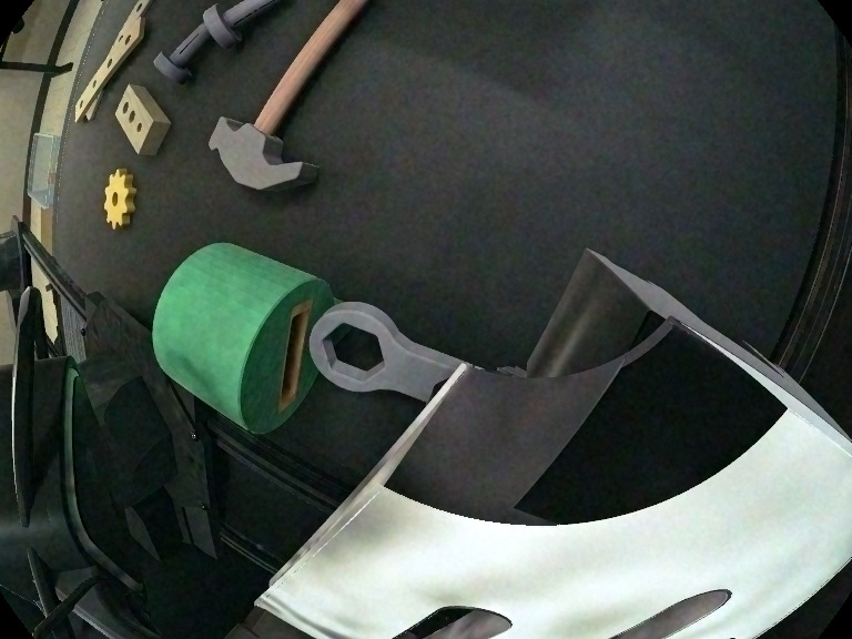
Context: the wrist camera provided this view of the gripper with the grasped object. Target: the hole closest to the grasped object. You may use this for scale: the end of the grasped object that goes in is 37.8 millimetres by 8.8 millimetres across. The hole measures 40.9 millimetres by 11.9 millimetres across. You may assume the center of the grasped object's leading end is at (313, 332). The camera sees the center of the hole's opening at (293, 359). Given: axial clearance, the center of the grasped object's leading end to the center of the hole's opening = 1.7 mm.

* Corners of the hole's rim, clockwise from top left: (292, 317), (309, 308), (295, 393), (280, 405)
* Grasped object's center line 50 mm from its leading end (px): (428, 376)
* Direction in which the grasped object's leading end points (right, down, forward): [-0.94, -0.35, -0.04]
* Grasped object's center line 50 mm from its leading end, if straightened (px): (426, 381)
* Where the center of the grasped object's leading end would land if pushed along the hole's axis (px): (309, 331)

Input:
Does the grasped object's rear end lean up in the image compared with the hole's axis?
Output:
Yes

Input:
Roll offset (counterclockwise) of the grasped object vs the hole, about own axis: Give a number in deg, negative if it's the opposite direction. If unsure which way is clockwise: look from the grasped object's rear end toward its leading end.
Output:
7

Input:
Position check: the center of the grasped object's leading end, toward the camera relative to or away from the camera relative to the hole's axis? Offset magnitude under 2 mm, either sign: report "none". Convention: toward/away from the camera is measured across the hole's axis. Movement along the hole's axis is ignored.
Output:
Away

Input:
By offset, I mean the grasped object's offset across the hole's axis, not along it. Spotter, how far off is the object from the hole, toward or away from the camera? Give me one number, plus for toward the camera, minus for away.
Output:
-3 mm

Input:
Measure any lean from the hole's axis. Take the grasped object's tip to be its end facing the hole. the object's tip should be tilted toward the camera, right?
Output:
no

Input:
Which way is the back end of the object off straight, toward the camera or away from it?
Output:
Away from the camera, by 9°.

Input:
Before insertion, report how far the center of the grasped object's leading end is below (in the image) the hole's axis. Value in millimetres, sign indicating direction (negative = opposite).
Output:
-13

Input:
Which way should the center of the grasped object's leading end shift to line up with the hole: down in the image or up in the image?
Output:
Down
